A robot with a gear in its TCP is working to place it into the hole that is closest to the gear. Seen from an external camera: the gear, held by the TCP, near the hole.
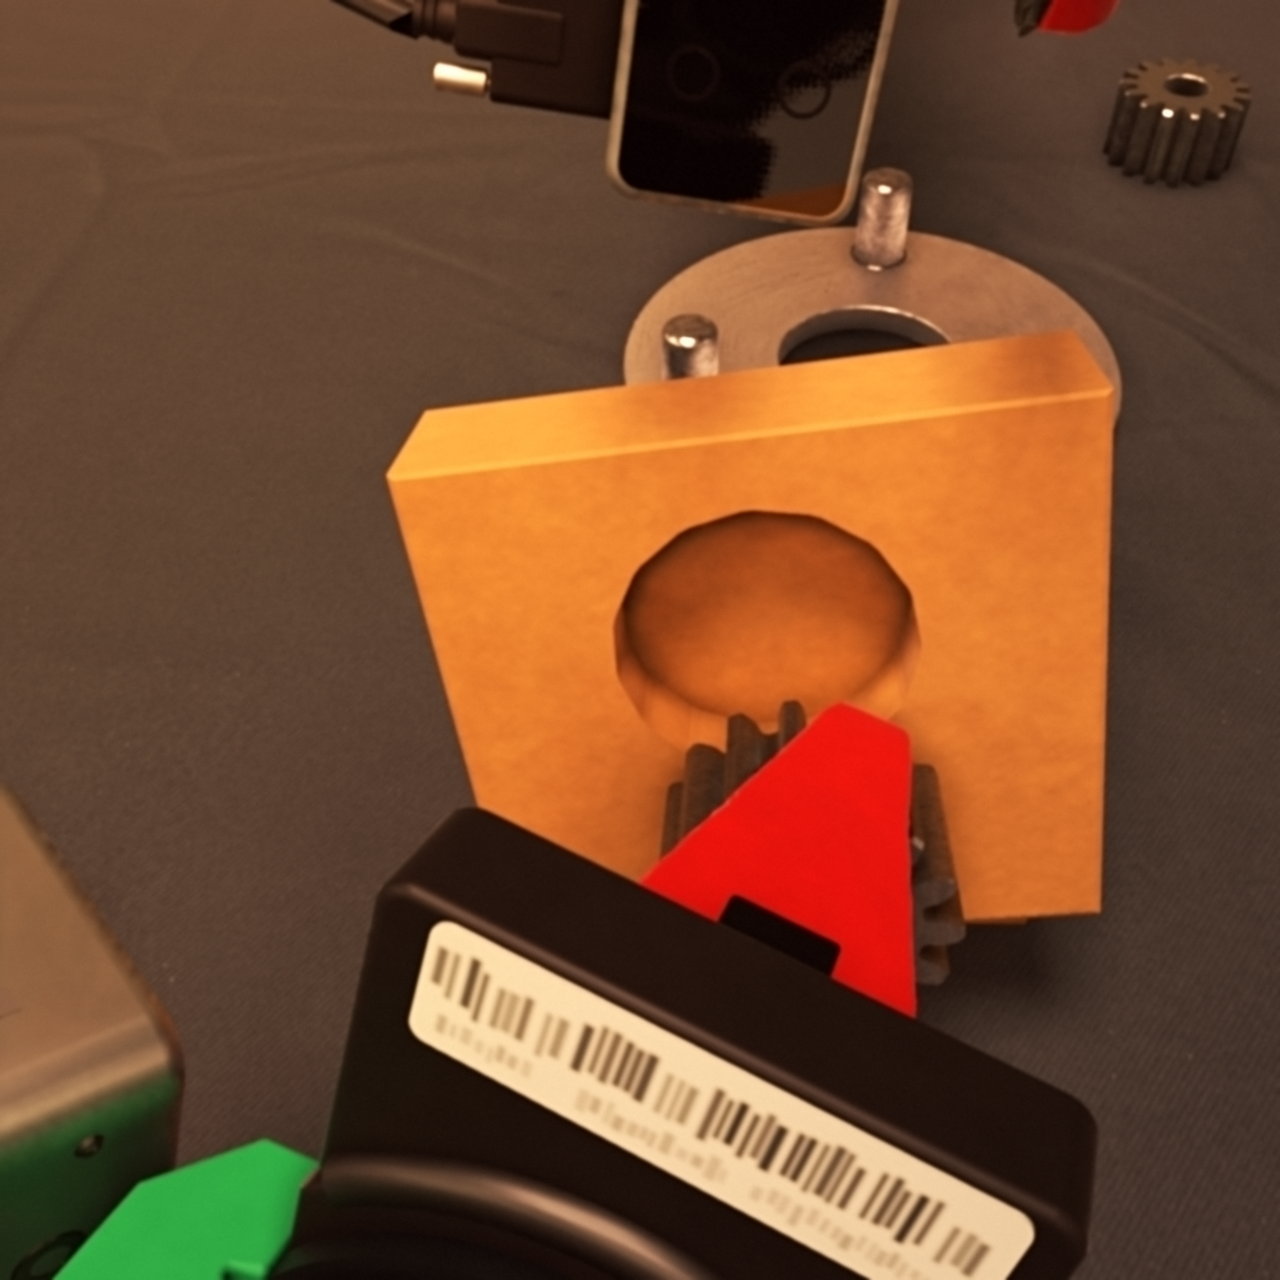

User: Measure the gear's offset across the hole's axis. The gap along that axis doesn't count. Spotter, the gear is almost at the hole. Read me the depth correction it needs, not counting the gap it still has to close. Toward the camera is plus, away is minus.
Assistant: +28 mm
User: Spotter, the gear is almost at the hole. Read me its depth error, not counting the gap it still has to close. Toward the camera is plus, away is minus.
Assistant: -28 mm
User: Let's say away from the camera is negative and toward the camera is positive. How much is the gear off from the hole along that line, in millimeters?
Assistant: -28 mm
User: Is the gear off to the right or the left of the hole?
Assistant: It's off to the right.
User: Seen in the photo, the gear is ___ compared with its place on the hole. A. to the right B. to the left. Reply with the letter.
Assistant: A
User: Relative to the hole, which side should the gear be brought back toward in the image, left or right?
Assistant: Left
